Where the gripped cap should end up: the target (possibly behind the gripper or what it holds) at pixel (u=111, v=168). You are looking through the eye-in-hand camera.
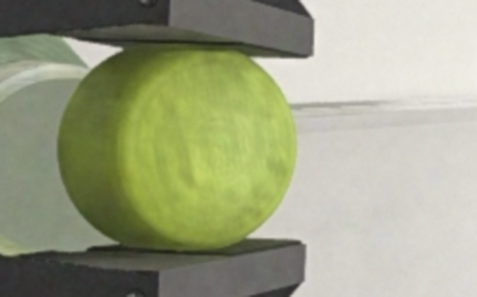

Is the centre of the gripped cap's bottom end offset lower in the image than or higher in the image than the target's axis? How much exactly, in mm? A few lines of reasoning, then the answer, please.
Leading end at (164, 146), target at (111, 168)
Gap along the axis ≈ 4.0 mm
Pushed straight on, it lands at (145, 145)
Its miss has a component of 24.4 px toward the top of the picture
Scale that way ≈ 6.76 px/mm
Offset = 24.4 / 6.76 = 3.6 mm
=> higher, 3.6 mm
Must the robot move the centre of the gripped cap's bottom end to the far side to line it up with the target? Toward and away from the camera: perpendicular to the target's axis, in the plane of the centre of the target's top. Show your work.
Leading end at (164, 146), target at (111, 168)
Gap along the axis ≈ 4.0 mm
Pushed straight on, it lands at (145, 145)
Its miss has a component of 31.9 px to the far side
Scale that way ≈ 6.39 px/mm
Offset = 31.9 / 6.39 = 5.0 mm
=> no
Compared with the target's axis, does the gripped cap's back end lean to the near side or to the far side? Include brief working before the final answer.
If it were straight, the gripped cap would be seen about 38° from end-on
It's seen about 35° from end-on
Its back end leans 38 - 35 = 3° to the near side, so its leading end points to the far side
=> near side
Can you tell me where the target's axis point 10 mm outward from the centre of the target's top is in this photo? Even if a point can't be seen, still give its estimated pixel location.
(160, 171)
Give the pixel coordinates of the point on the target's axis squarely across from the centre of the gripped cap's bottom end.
(130, 169)
